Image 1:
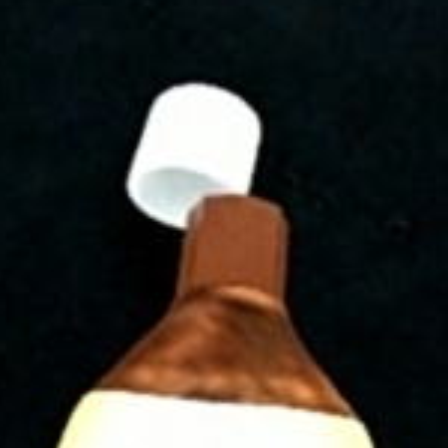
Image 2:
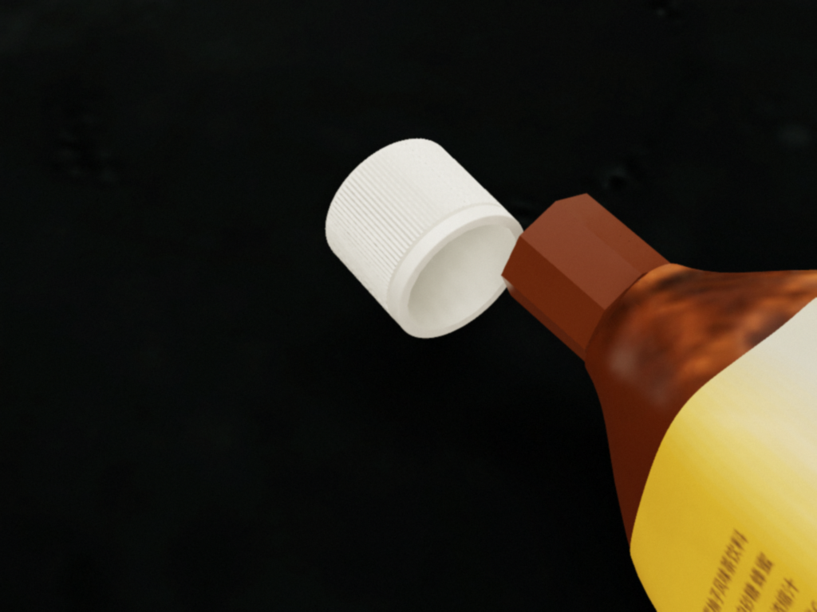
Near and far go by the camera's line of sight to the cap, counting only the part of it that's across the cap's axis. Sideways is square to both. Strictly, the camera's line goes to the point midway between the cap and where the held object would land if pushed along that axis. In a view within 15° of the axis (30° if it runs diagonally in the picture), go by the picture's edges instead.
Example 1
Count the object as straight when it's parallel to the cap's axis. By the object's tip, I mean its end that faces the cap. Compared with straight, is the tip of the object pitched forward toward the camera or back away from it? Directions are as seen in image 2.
The tip is pitched forward toward the camera.

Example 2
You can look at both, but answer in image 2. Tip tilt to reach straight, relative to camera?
5° away from the camera.

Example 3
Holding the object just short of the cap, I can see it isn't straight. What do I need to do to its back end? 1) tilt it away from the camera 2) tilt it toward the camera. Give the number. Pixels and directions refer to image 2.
2

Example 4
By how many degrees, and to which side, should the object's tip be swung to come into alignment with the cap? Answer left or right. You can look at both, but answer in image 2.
3 degrees, right

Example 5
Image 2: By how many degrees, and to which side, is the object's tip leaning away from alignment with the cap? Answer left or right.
3 degrees, left

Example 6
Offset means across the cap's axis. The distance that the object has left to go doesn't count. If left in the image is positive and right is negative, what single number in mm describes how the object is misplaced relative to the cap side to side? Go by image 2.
-15.5 mm

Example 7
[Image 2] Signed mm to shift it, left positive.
15.5 mm
